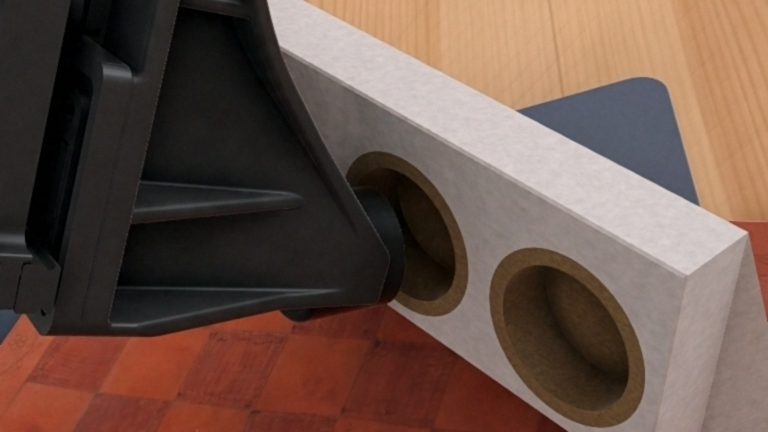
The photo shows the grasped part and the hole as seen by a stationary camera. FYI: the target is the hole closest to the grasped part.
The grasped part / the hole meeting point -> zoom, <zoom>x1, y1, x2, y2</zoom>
<zoom>250, 90, 490, 330</zoom>
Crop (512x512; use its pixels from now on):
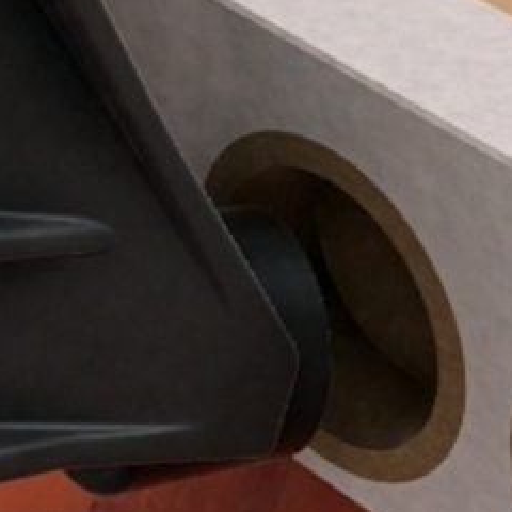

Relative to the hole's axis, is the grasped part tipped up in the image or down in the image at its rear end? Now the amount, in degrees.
up, 16°

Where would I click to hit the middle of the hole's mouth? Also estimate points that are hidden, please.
[326, 309]

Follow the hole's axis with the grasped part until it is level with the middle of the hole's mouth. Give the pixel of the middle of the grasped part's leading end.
[290, 317]

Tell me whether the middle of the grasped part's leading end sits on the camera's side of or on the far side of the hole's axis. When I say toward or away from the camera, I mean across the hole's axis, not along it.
far side

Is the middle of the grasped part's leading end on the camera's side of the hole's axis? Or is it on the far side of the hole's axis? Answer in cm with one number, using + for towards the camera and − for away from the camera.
-0.70

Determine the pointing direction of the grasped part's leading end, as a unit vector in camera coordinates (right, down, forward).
[0.85, -0.14, 0.51]

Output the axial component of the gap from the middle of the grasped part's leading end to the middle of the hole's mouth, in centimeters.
0.40 cm

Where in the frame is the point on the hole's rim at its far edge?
[253, 350]

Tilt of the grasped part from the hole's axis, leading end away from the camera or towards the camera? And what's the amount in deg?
towards, 1°
